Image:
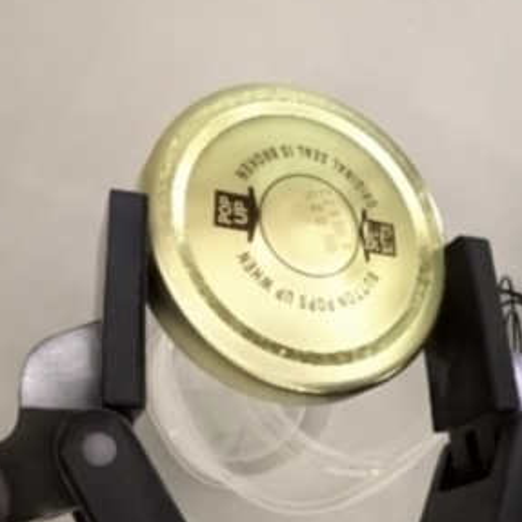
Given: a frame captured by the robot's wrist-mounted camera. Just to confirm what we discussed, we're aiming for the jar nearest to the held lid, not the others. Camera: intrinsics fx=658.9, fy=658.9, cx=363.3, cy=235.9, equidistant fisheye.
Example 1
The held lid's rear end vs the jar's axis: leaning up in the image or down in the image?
up

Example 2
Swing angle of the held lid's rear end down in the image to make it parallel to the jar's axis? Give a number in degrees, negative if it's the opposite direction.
8

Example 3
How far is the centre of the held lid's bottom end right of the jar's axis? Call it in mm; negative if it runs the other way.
-23.3

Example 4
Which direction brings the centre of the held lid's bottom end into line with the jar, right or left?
right

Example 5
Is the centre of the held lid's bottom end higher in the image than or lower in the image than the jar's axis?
higher

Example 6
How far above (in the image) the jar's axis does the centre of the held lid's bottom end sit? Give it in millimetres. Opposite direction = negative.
16.8

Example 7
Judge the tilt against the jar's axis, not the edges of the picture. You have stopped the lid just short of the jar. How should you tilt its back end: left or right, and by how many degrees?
Left, 9°

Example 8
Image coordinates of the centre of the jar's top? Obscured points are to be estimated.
[372, 341]

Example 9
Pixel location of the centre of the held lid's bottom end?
[290, 243]

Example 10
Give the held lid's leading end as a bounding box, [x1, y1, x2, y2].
[128, 104, 425, 406]

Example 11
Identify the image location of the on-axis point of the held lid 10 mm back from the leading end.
[311, 223]

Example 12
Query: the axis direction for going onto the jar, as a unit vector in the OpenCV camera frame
[-0.36, 0.28, 0.89]

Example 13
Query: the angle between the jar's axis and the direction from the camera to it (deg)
24°

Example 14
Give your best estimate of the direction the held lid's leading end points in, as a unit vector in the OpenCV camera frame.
[-0.50, 0.39, 0.77]

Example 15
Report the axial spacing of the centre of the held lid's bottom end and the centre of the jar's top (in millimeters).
13.5 mm

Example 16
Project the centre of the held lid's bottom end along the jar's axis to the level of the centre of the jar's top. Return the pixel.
[274, 259]

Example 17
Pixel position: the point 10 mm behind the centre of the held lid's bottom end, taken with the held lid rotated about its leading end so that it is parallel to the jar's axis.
[304, 228]
